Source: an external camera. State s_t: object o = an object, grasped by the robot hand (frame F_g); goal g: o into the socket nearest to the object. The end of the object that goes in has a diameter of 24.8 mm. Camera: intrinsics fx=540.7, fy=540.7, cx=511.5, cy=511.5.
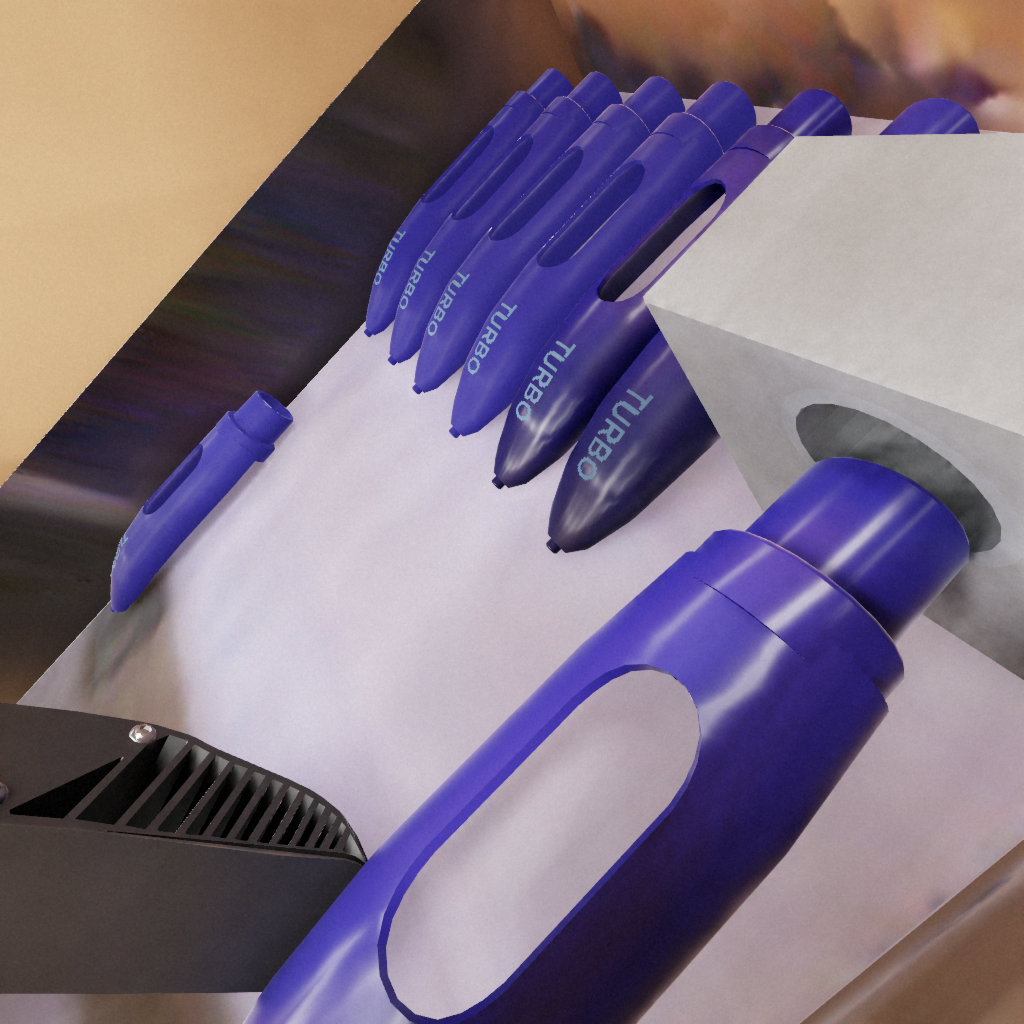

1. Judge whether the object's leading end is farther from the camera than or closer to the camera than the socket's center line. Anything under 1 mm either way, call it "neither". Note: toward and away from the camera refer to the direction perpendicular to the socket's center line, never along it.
Farther

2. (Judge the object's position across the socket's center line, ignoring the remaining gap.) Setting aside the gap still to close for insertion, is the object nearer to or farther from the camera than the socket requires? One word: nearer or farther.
farther

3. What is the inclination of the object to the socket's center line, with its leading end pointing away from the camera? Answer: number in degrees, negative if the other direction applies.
7

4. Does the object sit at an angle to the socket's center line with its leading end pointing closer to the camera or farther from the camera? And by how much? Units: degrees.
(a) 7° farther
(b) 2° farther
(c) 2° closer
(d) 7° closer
a

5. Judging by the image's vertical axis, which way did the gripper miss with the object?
Down
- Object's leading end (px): (884, 510)
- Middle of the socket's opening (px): (885, 477)
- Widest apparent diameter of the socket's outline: 239 px
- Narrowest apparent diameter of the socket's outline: 86 px
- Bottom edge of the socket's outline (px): (990, 550)
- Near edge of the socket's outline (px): (920, 440)
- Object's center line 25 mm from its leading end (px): (774, 628)
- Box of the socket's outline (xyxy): [795, 403, 1001, 552]
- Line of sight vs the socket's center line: 69°
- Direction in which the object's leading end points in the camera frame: [0.70, -0.71, 0.05]
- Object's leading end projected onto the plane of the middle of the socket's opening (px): (895, 499)
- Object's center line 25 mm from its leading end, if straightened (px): (764, 624)
